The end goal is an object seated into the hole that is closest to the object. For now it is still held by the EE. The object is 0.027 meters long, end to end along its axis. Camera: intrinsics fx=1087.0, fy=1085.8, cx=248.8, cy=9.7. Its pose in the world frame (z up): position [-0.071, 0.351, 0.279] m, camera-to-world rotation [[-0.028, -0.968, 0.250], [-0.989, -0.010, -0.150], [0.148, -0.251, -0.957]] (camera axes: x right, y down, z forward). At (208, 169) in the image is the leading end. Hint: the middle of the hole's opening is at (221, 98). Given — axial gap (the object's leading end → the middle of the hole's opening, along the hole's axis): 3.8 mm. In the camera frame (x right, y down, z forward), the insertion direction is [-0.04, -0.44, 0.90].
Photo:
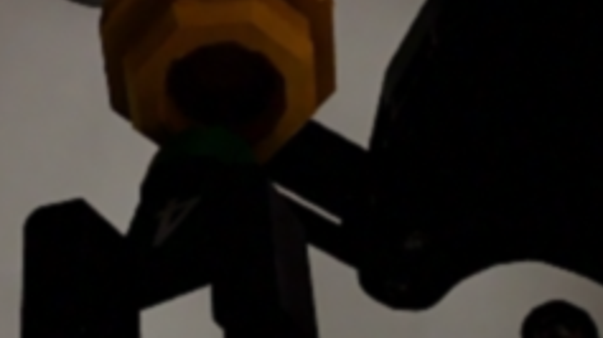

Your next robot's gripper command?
Swing the object's back end 9° right and 7° farther from the camera, pivoting on its leading end. Move the object 2 mm right and 10 mm closer to the camera. Then push it straight in.

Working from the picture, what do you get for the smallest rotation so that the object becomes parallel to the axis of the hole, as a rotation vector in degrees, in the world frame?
[7, -6, 6]

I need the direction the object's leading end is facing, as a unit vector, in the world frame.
[0.55, -0.24, -0.80]

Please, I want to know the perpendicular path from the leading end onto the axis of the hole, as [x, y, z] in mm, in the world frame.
[7.4, -1.4, 6.5]
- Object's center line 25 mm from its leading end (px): (180, 262)
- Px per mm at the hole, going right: 6.9
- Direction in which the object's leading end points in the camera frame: [0.11, -0.33, 0.94]
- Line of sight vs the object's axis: 29°
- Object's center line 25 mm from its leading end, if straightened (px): (210, 281)
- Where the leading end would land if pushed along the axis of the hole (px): (208, 155)
